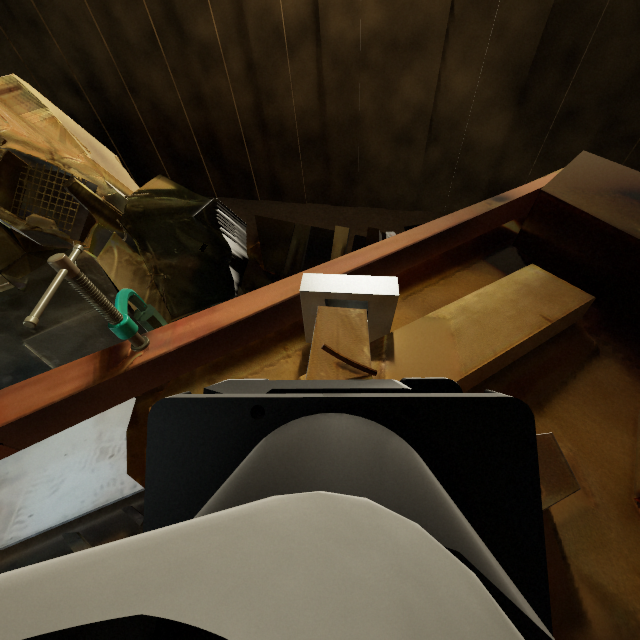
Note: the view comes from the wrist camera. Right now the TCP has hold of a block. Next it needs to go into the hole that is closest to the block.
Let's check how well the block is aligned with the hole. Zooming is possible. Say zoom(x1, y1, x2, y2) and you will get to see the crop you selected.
zoom(190, 200, 430, 440)
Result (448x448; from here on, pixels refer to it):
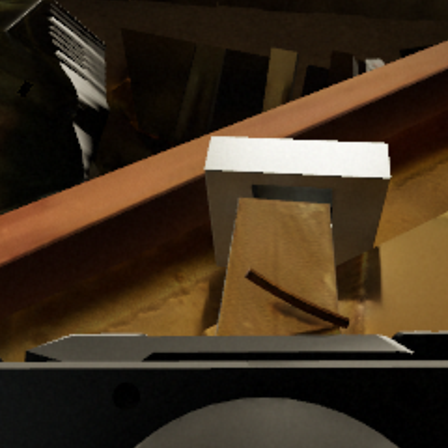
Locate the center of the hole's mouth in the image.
(293, 206)
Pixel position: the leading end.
(285, 226)
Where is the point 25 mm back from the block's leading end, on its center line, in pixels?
(283, 259)
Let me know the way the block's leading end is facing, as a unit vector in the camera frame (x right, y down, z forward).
[0.11, -0.59, 0.80]
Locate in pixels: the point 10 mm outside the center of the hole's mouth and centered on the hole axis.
(292, 219)
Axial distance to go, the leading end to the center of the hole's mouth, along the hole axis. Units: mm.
36.8 mm
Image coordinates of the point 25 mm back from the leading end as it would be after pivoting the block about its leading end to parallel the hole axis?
(282, 267)
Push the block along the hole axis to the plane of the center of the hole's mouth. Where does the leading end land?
(288, 173)
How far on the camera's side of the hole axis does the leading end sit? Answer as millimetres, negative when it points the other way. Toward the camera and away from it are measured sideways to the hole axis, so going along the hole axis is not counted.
26.3
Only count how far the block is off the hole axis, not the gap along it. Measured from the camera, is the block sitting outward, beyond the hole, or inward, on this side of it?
Inward
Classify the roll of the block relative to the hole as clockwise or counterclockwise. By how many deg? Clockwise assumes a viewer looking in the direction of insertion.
2° clockwise
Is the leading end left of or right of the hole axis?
Left
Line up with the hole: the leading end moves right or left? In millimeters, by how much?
3.4 mm right
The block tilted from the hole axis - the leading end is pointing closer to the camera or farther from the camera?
Farther
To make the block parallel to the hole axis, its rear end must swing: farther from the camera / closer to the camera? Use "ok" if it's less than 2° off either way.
Farther
